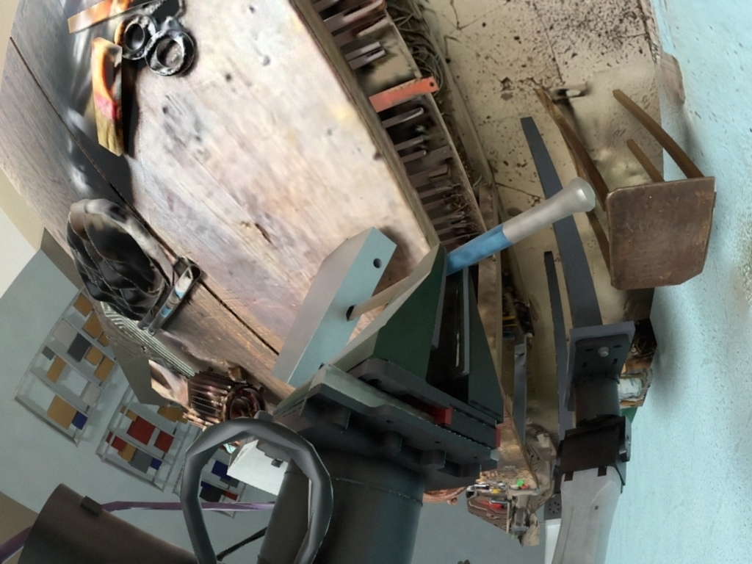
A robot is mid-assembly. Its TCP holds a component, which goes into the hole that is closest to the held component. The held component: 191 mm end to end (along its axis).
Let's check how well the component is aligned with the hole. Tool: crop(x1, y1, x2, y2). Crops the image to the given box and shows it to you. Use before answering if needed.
crop(320, 270, 420, 370)
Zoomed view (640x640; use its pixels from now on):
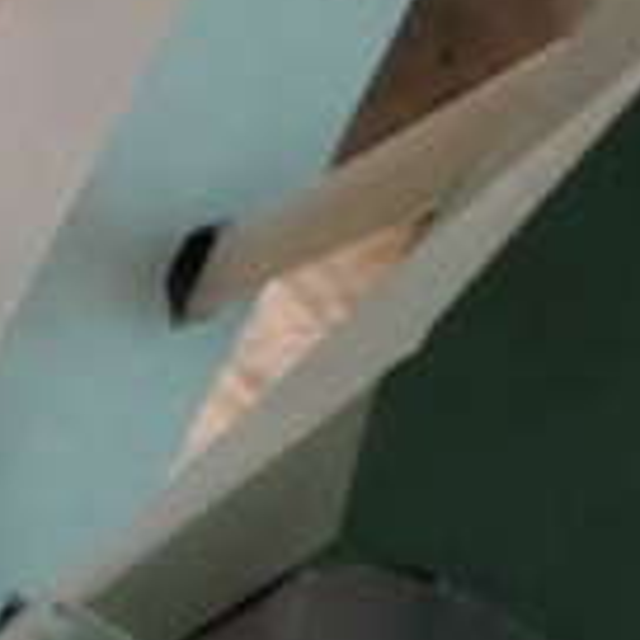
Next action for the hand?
Swing the component's back end 10° down in the image, pivoting on its leading end. Shift the component 1.8 mm farther from the camera. Then slide it straight in.
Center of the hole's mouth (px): (201, 273)
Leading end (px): (201, 279)
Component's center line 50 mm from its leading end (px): (421, 168)
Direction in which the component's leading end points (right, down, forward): [-0.50, 0.30, 0.81]
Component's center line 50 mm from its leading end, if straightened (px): (432, 254)
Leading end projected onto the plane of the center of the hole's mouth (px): (189, 280)
